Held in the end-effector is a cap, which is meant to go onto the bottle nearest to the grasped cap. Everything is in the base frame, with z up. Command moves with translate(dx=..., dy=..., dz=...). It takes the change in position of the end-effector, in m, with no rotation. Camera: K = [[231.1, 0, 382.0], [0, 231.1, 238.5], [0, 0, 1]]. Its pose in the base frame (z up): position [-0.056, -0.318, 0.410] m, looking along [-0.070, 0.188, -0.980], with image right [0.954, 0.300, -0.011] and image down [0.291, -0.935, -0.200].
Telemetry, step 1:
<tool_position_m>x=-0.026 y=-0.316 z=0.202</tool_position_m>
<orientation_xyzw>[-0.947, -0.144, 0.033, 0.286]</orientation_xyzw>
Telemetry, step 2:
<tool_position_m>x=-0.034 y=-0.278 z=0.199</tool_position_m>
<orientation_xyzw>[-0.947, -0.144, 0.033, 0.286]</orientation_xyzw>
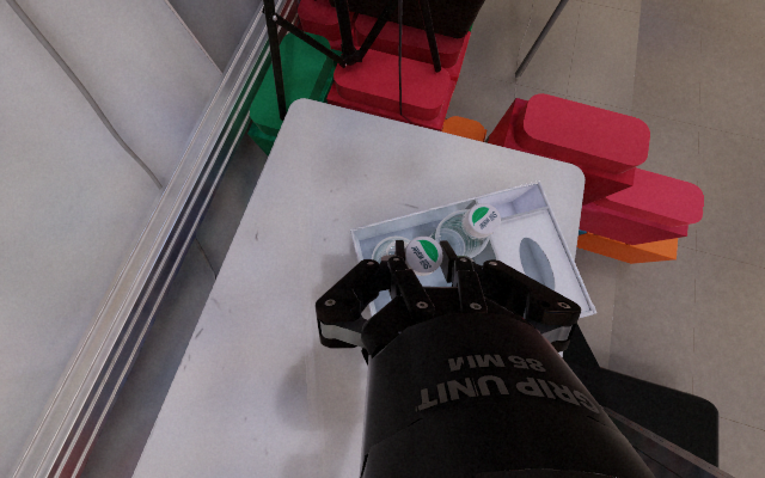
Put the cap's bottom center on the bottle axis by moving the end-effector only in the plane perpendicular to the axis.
translate(dx=-0.020, dy=0.000, dz=0.000)
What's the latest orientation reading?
[-0.947, -0.144, 0.033, 0.286]
